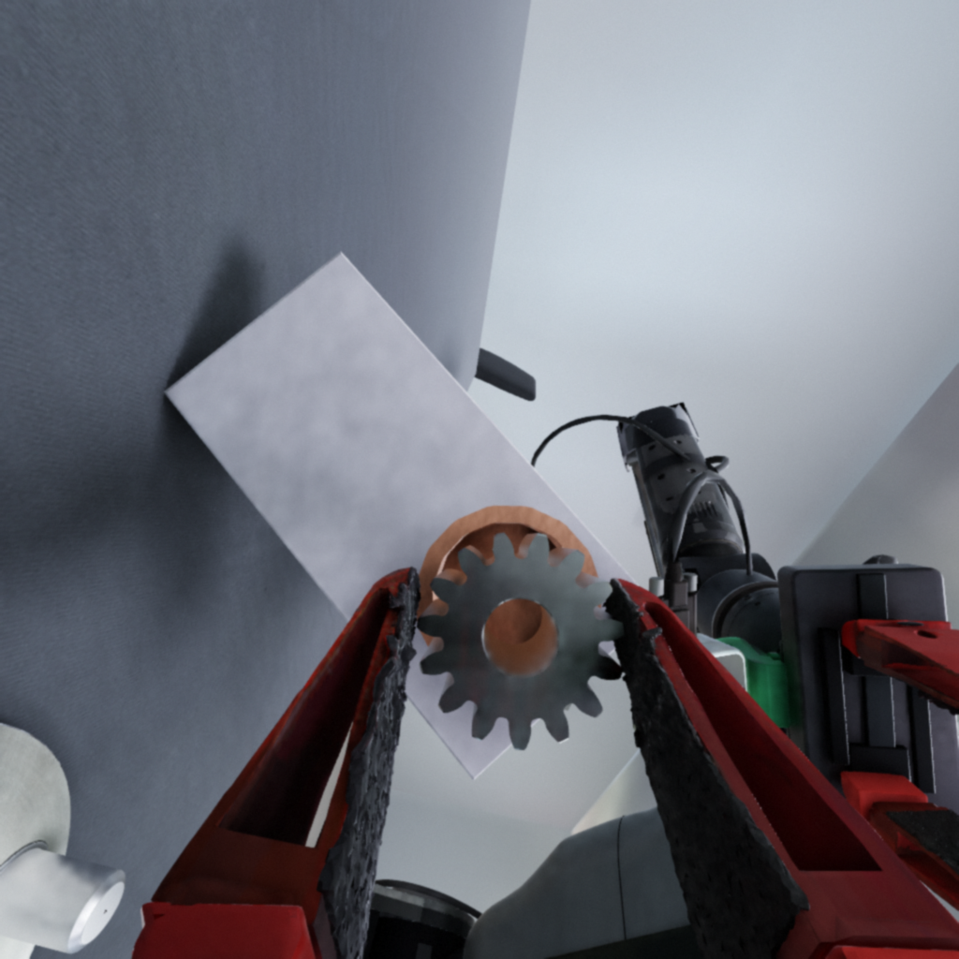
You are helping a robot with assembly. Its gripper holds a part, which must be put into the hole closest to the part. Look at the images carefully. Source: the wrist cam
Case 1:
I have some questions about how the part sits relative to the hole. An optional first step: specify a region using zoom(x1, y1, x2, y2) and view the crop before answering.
zoom(350, 470, 650, 770)
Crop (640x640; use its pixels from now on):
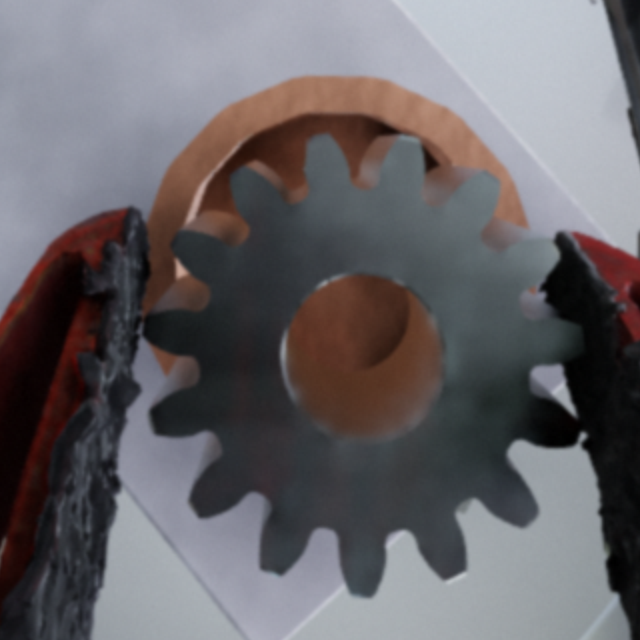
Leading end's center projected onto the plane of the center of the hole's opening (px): (343, 291)
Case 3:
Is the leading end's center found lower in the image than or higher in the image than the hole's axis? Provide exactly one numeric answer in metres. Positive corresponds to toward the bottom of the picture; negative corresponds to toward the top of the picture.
0.0023
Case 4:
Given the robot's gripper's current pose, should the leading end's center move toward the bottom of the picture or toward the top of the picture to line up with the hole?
Up
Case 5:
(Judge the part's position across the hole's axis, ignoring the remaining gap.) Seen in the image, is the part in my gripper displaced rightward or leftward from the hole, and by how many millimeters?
Rightward, 0.7 mm
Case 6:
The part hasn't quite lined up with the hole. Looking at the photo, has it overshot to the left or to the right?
It has overshot to the right.
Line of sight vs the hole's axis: 10.1 degrees
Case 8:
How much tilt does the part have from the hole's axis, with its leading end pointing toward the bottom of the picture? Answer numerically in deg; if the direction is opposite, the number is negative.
1.5
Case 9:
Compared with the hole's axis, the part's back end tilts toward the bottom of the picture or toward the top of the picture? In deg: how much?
Up, 1.5 degrees
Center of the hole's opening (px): (337, 273)
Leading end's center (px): (348, 307)
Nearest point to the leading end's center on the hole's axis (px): (341, 288)
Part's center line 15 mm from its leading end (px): (356, 333)
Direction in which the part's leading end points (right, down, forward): [0.02, 0.14, 0.99]
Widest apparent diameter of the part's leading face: 356 px
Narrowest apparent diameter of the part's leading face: 340 px
